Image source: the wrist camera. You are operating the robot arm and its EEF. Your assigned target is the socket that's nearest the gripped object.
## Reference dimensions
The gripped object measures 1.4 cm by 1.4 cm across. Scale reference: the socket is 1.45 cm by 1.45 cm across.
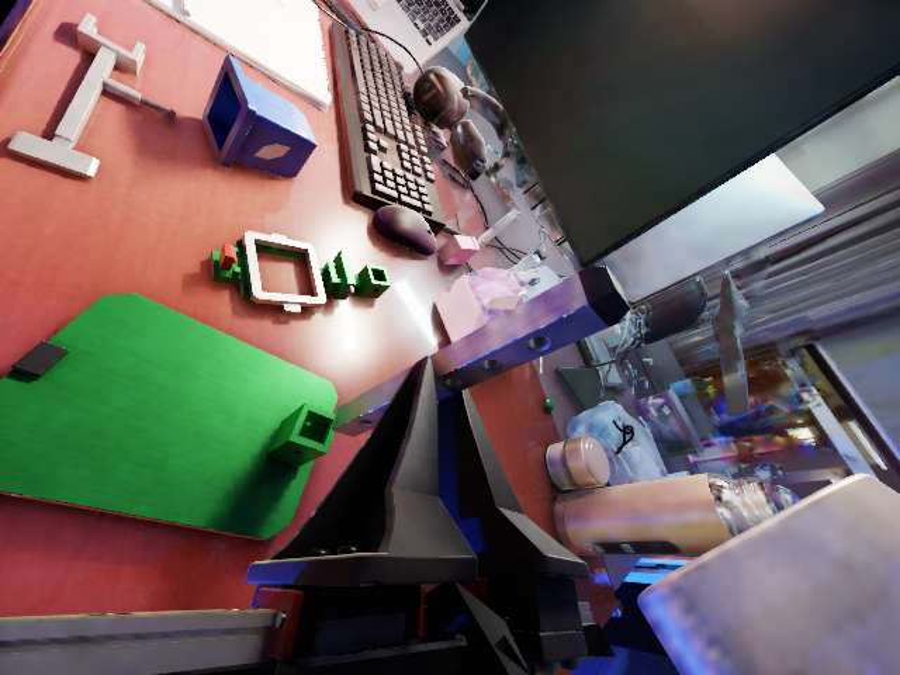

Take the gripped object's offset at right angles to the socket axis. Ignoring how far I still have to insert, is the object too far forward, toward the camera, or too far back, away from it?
It's too far back.
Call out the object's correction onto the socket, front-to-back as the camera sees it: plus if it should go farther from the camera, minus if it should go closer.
-6.5 mm
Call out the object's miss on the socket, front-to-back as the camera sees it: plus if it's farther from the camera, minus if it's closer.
+6.5 mm
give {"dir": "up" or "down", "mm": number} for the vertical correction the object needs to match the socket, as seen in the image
{"dir": "up", "mm": 6.1}
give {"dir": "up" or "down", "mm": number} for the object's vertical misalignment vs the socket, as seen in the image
{"dir": "down", "mm": 6.1}
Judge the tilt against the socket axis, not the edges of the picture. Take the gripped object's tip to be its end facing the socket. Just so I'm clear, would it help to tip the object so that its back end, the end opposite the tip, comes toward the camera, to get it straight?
Yes
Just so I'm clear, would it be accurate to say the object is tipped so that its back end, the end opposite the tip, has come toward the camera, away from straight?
No
